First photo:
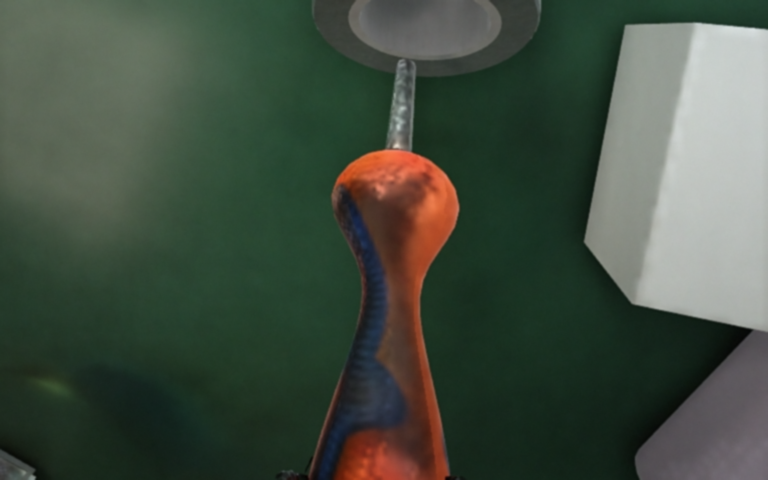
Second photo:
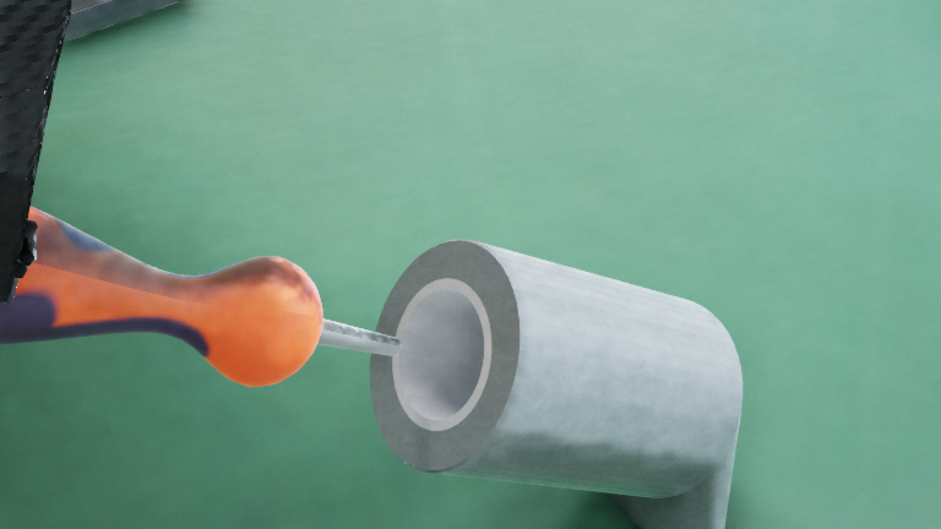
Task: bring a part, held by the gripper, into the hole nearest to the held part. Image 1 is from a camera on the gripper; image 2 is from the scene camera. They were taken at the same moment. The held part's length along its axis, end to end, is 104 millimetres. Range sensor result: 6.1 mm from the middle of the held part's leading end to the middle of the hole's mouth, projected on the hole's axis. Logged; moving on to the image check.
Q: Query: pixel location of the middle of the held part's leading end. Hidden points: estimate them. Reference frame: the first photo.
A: (406, 62)
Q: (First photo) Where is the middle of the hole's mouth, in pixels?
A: (424, 24)
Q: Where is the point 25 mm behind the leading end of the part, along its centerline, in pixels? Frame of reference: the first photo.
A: (396, 206)
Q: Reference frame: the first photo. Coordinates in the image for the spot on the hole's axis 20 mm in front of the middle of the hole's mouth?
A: (418, 137)
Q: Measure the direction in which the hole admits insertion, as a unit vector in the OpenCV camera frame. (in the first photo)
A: [0.06, -0.97, 0.22]
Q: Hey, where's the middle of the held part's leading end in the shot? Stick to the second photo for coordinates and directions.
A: (397, 347)
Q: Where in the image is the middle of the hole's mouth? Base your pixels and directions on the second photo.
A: (439, 353)
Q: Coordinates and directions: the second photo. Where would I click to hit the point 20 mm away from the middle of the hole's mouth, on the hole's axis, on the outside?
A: (337, 333)
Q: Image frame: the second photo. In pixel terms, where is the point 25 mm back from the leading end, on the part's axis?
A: (260, 322)
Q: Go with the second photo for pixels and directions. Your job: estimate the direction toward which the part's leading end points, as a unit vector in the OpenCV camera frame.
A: [0.76, 0.19, 0.63]
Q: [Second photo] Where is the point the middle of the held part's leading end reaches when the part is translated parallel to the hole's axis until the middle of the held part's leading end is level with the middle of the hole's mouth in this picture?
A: (427, 353)
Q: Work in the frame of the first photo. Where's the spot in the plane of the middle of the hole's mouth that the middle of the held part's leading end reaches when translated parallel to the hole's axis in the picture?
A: (408, 29)
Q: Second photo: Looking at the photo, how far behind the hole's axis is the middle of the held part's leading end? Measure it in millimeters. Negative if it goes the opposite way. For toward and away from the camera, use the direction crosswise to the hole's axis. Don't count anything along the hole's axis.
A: +3
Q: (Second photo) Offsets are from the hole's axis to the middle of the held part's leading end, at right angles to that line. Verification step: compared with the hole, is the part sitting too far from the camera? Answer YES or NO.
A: YES
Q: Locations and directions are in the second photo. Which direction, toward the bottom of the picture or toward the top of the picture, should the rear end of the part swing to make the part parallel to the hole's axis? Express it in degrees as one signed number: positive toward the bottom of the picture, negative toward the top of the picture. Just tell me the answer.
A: -1
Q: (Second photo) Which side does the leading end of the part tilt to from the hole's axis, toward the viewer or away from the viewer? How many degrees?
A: 1 degree toward
